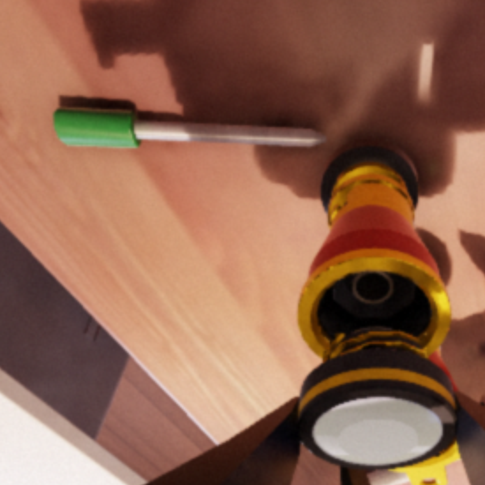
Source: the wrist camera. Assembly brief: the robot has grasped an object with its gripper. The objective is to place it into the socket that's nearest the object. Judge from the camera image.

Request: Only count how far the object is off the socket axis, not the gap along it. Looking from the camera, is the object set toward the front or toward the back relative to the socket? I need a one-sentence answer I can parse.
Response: It is set toward the back.

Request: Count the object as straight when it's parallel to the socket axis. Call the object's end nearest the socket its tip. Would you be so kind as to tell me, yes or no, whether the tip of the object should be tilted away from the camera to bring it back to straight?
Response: Yes

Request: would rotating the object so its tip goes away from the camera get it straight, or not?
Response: yes
